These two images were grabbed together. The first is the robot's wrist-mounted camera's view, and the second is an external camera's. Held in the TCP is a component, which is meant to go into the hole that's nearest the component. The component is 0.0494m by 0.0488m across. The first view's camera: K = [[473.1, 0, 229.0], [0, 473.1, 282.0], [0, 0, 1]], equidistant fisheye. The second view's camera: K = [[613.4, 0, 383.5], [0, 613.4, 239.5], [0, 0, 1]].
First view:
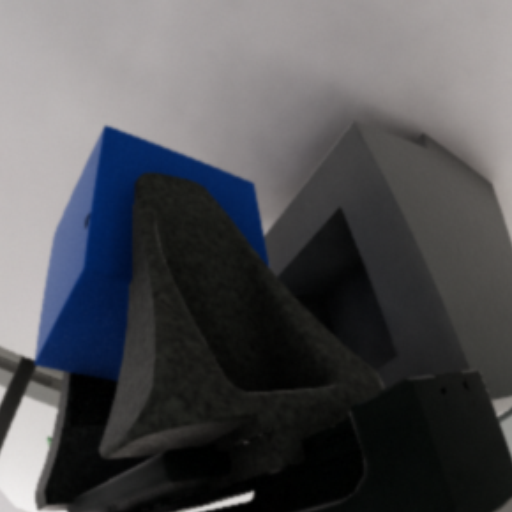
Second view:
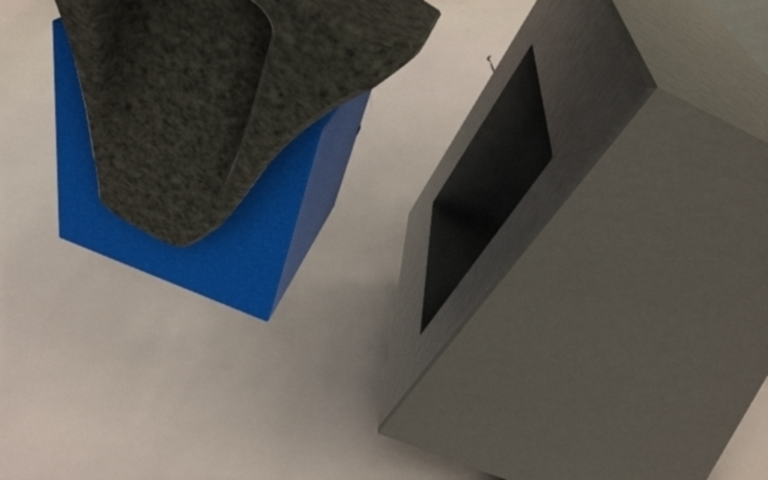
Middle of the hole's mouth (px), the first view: (319, 317)
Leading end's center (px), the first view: (221, 290)
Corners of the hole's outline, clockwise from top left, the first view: (340, 205), (397, 356), (296, 419), (264, 291)
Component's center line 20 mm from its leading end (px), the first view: (162, 273)
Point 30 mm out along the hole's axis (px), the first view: (236, 313)
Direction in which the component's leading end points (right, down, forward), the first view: [0.84, 0.25, 0.48]
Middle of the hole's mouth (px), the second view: (477, 185)
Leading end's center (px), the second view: (332, 178)
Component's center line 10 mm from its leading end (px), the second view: (290, 161)
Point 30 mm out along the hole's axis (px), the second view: (356, 131)
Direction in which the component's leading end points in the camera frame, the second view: [0.93, 0.38, 0.00]
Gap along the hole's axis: 30.7 mm
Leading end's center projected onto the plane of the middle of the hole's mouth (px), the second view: (454, 231)
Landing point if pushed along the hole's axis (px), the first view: (302, 297)

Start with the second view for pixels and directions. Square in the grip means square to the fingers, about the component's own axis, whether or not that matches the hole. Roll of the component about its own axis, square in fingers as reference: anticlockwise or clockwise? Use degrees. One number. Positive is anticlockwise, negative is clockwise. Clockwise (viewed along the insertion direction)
2

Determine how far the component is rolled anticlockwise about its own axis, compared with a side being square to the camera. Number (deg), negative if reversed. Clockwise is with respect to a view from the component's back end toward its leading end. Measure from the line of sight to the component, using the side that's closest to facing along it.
-34

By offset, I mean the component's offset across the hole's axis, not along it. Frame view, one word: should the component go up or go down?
up

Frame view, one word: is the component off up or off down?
down

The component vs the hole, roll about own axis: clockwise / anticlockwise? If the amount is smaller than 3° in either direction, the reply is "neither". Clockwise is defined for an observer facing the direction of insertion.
neither

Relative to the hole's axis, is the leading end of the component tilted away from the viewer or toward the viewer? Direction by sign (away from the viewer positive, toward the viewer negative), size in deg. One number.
-10

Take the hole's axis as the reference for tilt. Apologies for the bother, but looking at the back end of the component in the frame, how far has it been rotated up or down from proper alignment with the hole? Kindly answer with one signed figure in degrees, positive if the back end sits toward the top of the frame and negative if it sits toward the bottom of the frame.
-2°

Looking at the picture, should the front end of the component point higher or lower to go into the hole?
lower
